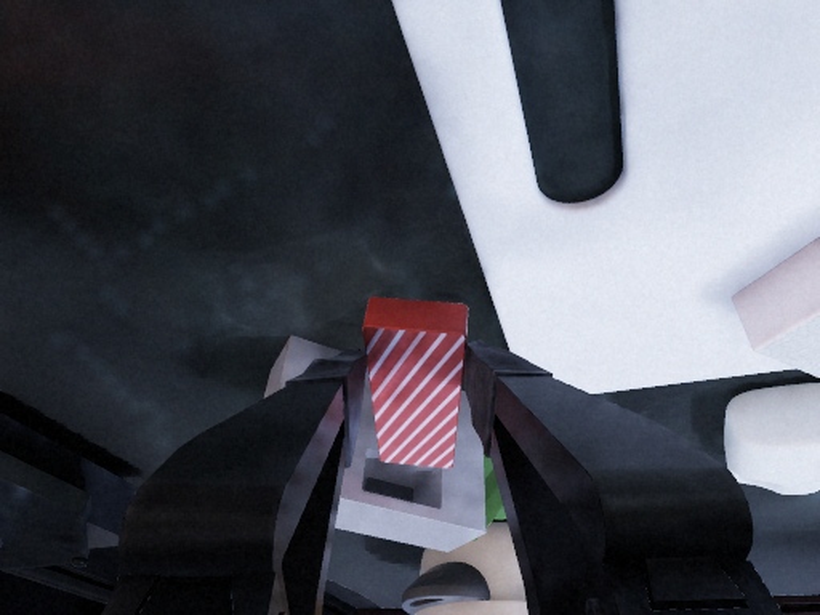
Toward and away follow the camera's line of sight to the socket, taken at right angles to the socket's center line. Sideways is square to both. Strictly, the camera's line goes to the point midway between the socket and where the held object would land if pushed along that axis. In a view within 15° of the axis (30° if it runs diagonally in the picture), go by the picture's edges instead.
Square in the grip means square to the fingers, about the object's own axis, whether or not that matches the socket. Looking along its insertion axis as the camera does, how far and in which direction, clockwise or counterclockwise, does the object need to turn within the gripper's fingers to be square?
It needs to turn 6.8° counterclockwise in the fingers.

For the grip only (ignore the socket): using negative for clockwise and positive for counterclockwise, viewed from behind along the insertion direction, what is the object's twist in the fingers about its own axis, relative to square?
-6.8°

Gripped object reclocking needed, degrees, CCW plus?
+6.8°

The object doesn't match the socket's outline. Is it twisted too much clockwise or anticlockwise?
clockwise

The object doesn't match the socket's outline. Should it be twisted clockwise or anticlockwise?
anticlockwise

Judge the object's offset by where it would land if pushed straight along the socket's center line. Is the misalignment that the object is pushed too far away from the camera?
Yes

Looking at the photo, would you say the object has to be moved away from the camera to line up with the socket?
No

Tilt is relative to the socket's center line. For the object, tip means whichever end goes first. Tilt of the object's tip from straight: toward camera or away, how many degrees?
Away, 20.2°

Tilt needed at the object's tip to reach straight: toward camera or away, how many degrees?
Toward, 20.2°

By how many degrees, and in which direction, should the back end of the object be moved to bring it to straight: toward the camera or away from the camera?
20.2°, away from the camera

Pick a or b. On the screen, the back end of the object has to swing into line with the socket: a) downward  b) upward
a

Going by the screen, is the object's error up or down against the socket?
The error is up on the screen.

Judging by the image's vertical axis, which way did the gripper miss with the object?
Up
